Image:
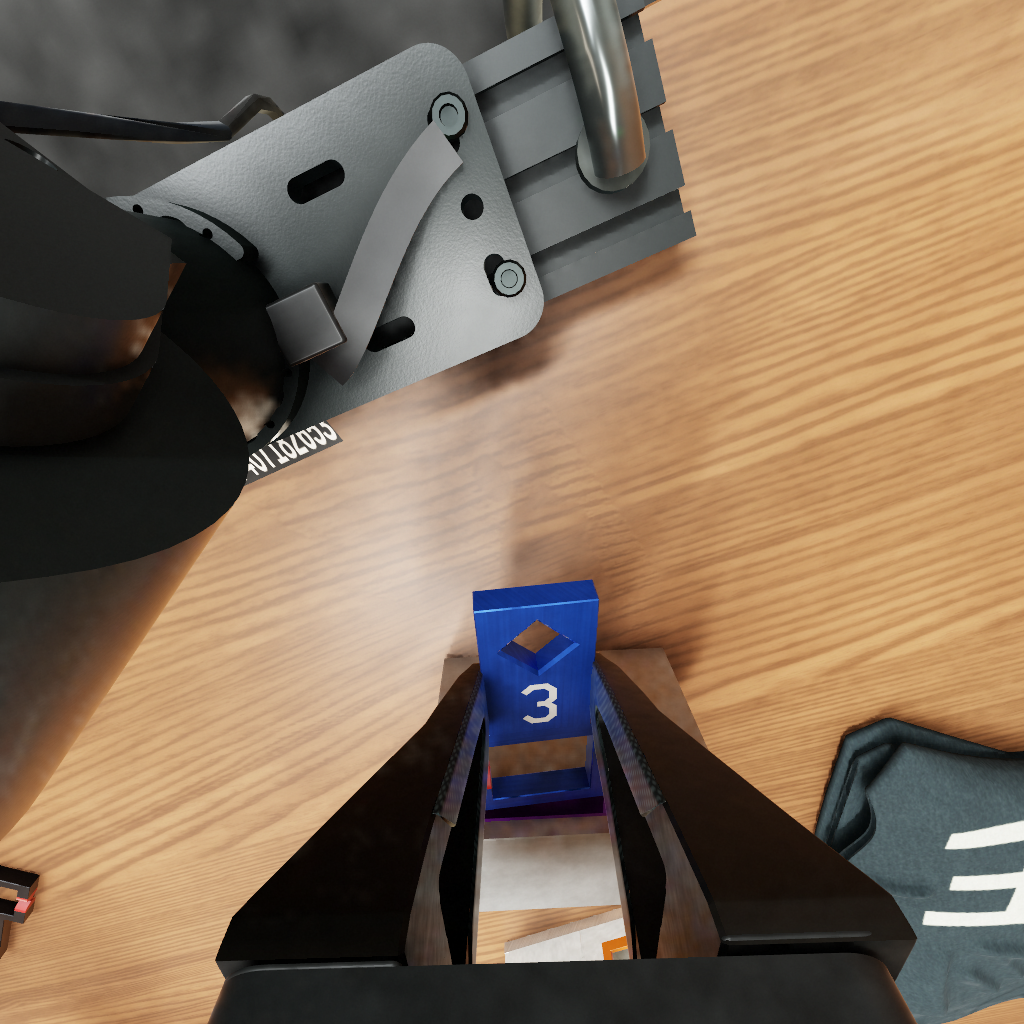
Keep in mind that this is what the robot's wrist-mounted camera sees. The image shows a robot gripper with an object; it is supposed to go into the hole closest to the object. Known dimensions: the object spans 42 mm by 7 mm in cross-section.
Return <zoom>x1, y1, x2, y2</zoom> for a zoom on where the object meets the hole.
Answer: <zoom>340, 490, 780, 930</zoom>
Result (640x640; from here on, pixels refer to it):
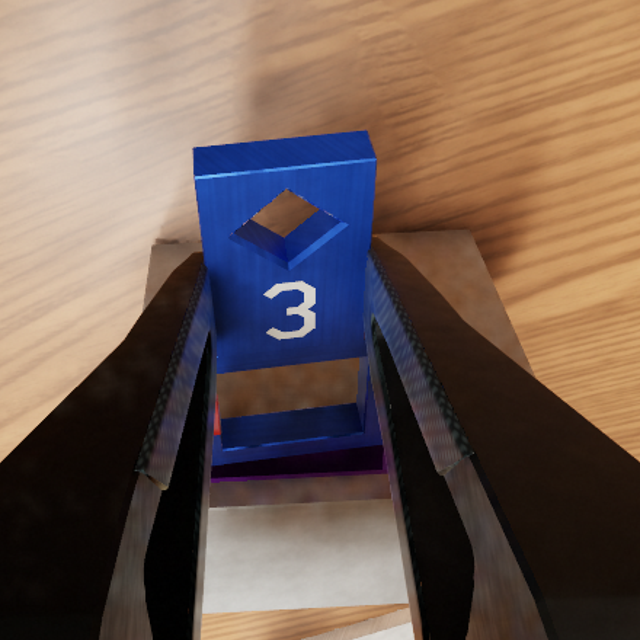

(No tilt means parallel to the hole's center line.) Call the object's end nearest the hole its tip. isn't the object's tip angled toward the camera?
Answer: no

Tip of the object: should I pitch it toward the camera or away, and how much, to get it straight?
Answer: Toward, 9.5°

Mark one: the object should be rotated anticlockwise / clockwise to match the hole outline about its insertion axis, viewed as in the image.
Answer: clockwise

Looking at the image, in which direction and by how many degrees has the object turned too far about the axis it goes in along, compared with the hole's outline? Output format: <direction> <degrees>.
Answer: counterclockwise 3.7

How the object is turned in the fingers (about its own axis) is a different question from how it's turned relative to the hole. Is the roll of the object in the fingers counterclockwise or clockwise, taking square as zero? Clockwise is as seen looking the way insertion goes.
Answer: counterclockwise
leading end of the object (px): [291, 439]
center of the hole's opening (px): [290, 457]
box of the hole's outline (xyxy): [193, 435, 390, 479]
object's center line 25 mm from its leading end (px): [289, 375]
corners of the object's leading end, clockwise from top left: [195, 435], [381, 412], [389, 444], [196, 468]
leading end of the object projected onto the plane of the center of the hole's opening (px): [291, 454]
